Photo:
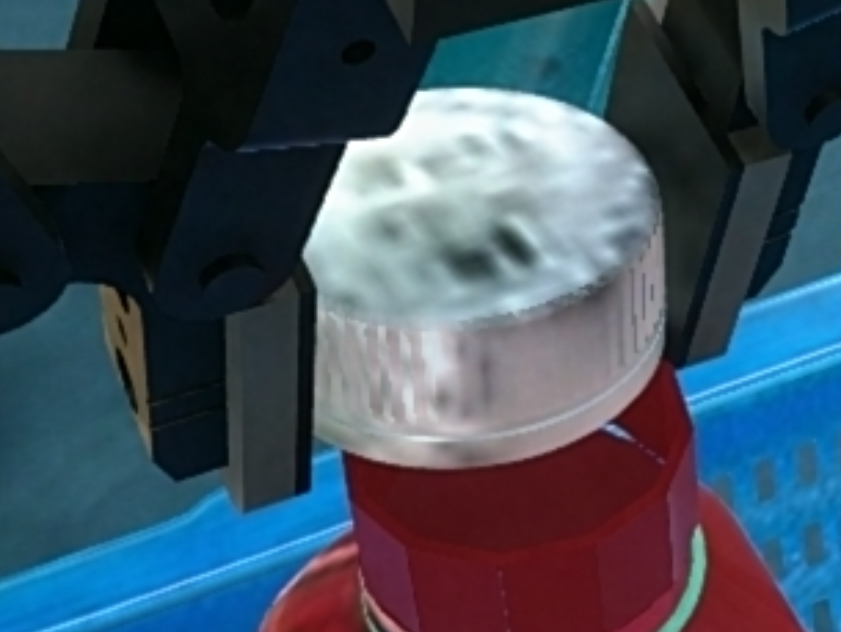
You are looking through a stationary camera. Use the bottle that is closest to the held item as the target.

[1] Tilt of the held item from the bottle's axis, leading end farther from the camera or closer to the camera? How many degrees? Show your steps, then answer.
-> Leading end at [464, 329]
10 mm back along its center line: [459, 250]
If it were straight, that would be at [453, 252]
The difference has a component of 2.1 px farther from the camera
At about 6.52 px/mm, that's 2.1 / 6.52 = 0.3 mm
Its upper end leans asin(0.3 / 10) = 2° that way, so its leading end points closer to the camera
Answer: closer, 2 degrees

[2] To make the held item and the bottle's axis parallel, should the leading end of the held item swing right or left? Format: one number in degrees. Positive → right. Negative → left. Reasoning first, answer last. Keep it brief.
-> Leading end at [464, 329]
10 mm back along its center line: [459, 250]
If it were straight, that would be at [453, 252]
The difference has a component of 6.2 px right
At about 10.45 px/mm, that's 6.2 / 10.45 = 0.6 mm
Its upper end leans asin(0.6 / 10) = 3° that way, so its leading end points left
Answer: 3

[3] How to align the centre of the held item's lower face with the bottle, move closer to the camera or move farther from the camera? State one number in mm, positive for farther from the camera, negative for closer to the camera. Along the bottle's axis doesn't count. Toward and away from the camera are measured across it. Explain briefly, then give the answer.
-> Leading end at [464, 329], bottle at [516, 430]
Gap along the axis ≈ 3.2 mm
Pushed straight on, it lands at [467, 353]
Its miss has a component of 83.2 px farther from the camera
Scale that way ≈ 6.94 px/mm
Offset = 83.2 / 6.94 = 12.0 mm
Answer: -12.0
